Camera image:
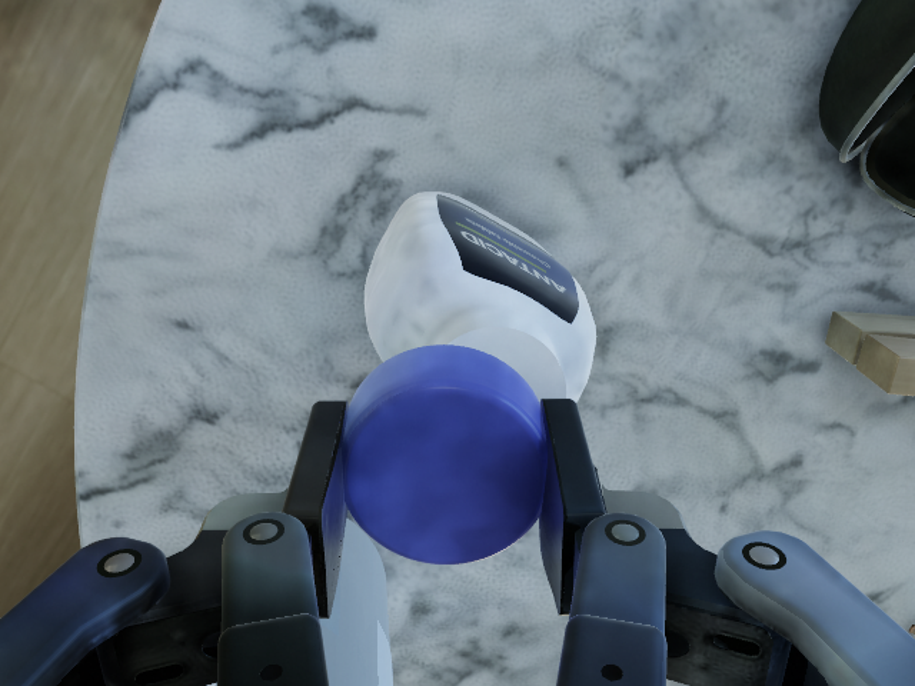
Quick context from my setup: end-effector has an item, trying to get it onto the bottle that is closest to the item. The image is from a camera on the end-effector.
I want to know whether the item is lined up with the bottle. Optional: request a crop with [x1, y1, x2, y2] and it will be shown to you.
[350, 130, 790, 570]
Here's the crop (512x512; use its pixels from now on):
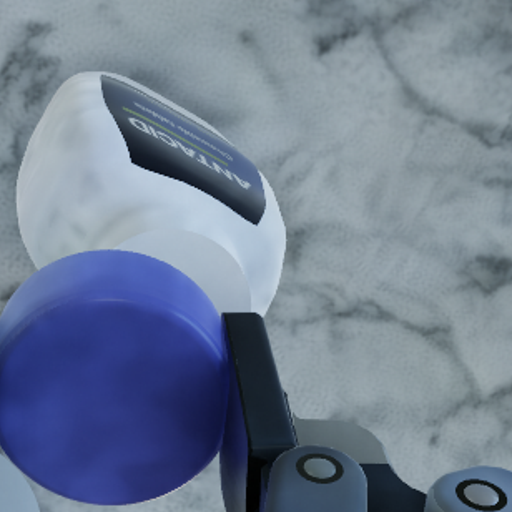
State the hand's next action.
Swing the item's rear end 2° to the right and 4° nearer to the camera, pivoting on its leading end. Move the item 12 mm to the right and 11 mm further from the camera. Then slide it straight on.
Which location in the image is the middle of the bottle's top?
[167, 309]
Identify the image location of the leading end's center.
[111, 357]
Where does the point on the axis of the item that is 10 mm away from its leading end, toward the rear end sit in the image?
[110, 388]
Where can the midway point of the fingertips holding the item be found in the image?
[110, 360]
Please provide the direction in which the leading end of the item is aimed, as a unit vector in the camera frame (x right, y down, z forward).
[-0.01, -0.40, 0.92]
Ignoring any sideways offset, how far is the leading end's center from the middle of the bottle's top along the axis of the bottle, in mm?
41 mm
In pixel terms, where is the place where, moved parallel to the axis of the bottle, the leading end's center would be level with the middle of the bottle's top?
[106, 269]
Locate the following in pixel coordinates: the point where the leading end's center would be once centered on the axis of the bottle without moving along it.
[186, 404]
